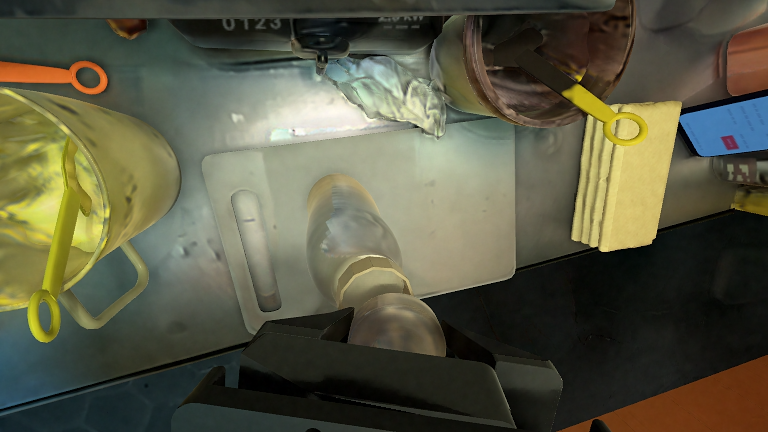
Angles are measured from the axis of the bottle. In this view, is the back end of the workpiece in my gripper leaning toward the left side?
Yes
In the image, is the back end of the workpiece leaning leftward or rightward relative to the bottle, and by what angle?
Leftward, 12°
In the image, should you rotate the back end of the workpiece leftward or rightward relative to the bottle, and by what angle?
Rightward, 12°
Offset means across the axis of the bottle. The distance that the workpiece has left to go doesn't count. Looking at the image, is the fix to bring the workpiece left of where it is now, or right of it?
The fix is to bring it left.
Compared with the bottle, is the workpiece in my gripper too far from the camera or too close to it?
It's too far from the camera.
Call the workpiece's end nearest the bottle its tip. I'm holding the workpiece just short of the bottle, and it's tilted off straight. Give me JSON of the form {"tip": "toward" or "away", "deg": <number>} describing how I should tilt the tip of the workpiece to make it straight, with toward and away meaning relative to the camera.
{"tip": "toward", "deg": 12}
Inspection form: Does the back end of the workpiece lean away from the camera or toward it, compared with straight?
The back end leans 12° toward the camera.
